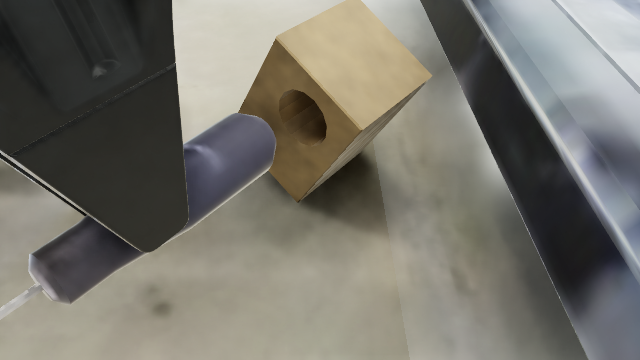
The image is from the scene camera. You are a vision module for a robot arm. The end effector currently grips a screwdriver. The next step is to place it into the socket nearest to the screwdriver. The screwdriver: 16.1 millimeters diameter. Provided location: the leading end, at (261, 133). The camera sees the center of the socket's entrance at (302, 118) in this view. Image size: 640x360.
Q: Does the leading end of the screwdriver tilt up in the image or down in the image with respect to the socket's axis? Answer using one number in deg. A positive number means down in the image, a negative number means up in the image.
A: -1

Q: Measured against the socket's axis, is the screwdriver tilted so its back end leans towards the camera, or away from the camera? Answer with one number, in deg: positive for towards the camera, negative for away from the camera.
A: -2

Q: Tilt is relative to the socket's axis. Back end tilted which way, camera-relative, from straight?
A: Away from the camera.

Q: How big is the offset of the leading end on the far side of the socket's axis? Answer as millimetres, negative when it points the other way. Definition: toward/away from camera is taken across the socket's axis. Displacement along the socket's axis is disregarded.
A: -5.9
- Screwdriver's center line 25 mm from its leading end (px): (181, 189)
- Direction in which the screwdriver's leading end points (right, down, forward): [0.63, -0.53, 0.57]
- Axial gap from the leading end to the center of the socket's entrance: 17.6 mm
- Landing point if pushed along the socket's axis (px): (308, 102)
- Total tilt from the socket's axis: 2 degrees
